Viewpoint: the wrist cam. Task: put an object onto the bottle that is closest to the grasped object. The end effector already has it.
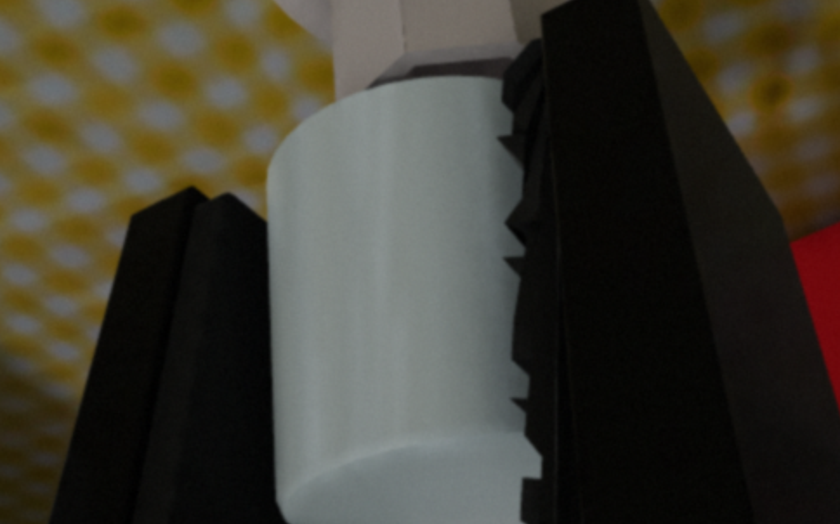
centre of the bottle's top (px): (464, 138)
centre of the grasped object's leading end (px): (433, 176)
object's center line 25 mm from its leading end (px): (471, 487)
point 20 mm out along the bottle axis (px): (496, 357)
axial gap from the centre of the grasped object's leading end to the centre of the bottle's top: 2 mm
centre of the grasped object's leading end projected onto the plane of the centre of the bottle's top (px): (431, 158)
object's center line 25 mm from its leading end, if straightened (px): (468, 468)
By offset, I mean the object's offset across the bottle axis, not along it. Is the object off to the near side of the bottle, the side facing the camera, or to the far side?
far
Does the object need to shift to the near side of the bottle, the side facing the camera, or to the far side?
near
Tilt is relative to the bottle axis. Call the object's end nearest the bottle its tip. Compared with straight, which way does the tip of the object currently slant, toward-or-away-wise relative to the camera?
Toward the camera
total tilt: 8°
